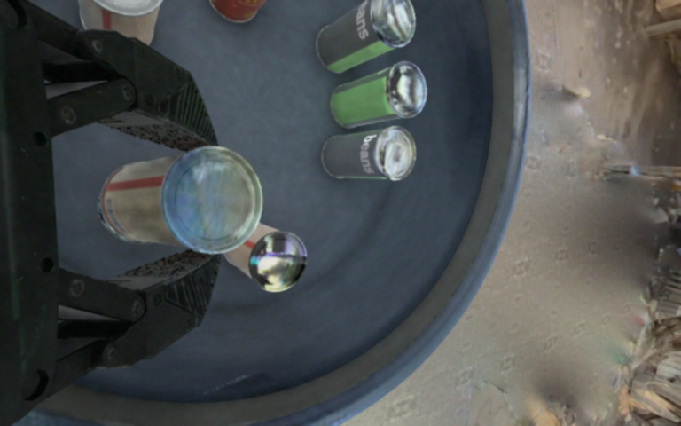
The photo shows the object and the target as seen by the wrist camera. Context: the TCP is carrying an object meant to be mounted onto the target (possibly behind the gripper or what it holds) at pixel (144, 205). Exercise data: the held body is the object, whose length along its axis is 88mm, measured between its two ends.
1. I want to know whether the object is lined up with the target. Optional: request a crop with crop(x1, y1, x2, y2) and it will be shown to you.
crop(70, 110, 250, 290)
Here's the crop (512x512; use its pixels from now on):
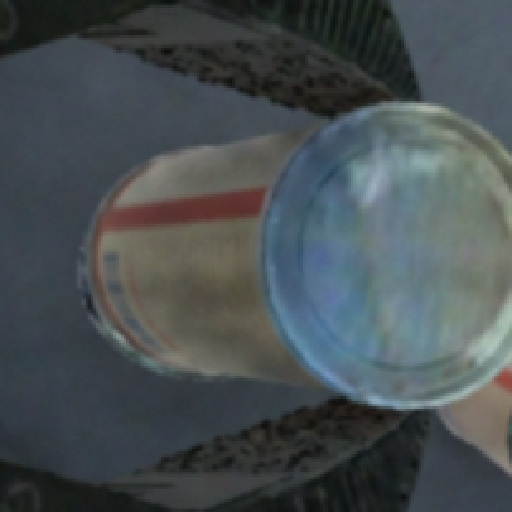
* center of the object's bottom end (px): [217, 261]
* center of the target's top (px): [212, 272]
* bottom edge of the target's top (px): [219, 380]
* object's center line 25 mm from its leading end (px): [264, 260]
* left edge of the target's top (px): [77, 278]
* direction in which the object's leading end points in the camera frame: [-0.76, -0.01, 0.65]
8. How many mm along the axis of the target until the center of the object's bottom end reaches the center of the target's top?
Hard to tell from nearly end-on: roughly 4 to 31 mm. A look from the side would help.
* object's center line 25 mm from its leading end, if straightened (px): [226, 270]
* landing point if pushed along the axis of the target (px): [214, 258]
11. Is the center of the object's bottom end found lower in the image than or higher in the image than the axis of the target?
higher
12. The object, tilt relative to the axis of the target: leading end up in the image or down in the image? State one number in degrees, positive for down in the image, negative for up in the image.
3.9
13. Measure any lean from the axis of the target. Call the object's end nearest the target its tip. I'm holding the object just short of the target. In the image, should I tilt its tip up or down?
Up
